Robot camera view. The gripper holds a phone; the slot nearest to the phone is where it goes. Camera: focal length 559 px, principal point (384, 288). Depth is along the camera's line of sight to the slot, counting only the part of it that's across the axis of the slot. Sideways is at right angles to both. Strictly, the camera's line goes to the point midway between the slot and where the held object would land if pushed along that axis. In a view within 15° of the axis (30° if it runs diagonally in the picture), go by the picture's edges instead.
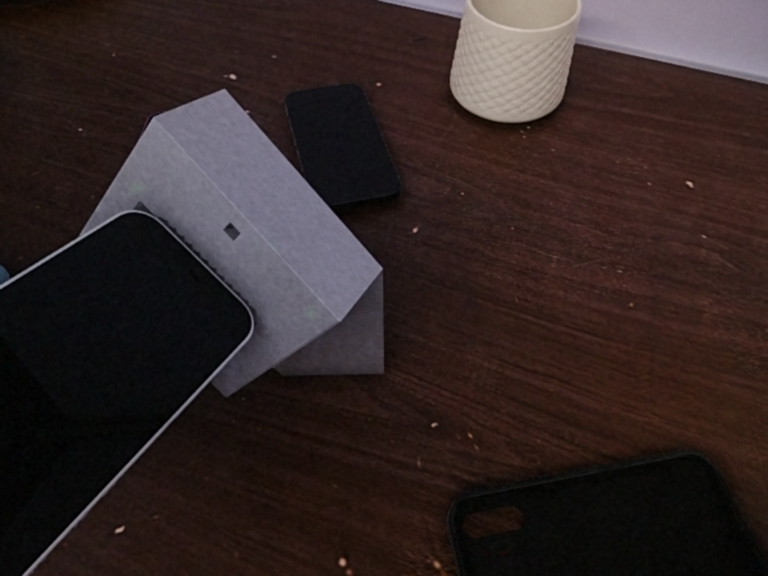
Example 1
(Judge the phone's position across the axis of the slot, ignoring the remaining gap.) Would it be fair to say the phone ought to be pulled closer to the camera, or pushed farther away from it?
pushed
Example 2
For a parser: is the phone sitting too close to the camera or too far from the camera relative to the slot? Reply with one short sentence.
It is too close to the camera.
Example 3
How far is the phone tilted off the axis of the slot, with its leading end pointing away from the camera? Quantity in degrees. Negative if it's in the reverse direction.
-3.3
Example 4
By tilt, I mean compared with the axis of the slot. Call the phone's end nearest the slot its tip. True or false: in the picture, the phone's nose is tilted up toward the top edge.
True
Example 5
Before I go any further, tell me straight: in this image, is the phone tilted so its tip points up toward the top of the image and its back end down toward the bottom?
Yes
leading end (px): (201, 266)
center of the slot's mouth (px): (196, 268)
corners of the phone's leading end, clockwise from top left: (153, 211), (254, 310), (246, 317), (147, 221)
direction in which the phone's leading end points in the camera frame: [0.41, -0.55, 0.72]
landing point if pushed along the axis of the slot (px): (205, 263)
